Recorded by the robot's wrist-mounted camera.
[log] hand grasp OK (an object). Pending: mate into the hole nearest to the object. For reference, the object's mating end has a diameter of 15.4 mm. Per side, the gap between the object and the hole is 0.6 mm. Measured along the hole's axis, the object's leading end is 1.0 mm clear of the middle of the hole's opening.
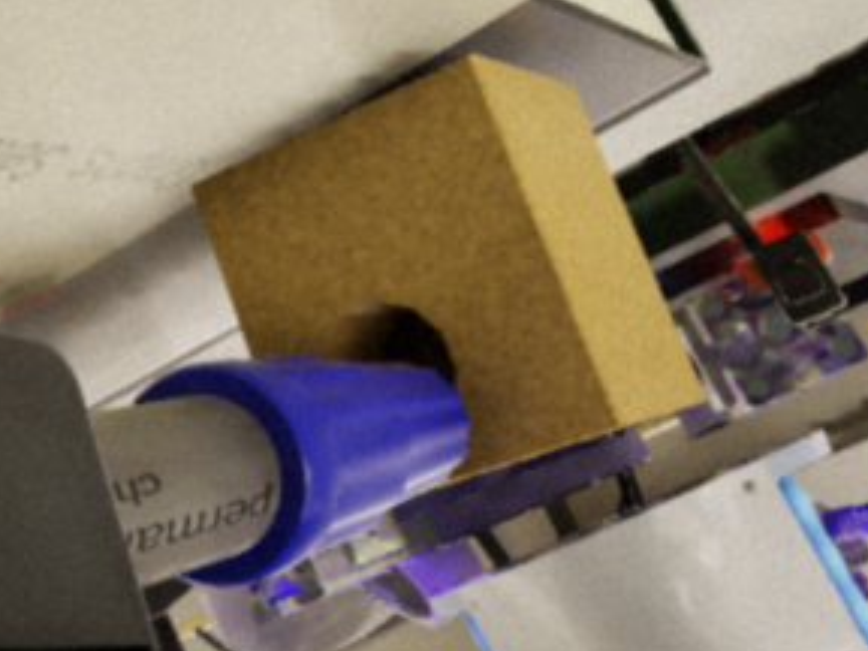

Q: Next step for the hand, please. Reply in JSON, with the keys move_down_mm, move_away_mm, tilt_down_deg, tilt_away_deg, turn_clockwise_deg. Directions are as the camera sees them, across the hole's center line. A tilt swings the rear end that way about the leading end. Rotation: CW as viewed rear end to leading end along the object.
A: {"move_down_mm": -5.8, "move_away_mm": 2.9, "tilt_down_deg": -1, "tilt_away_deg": 0, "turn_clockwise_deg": 0}
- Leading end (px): (415, 423)
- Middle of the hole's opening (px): (383, 376)
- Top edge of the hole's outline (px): (367, 303)
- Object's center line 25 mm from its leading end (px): (324, 446)
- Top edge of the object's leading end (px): (402, 364)
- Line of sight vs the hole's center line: 22°
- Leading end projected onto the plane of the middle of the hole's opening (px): (418, 423)
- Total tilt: 1°
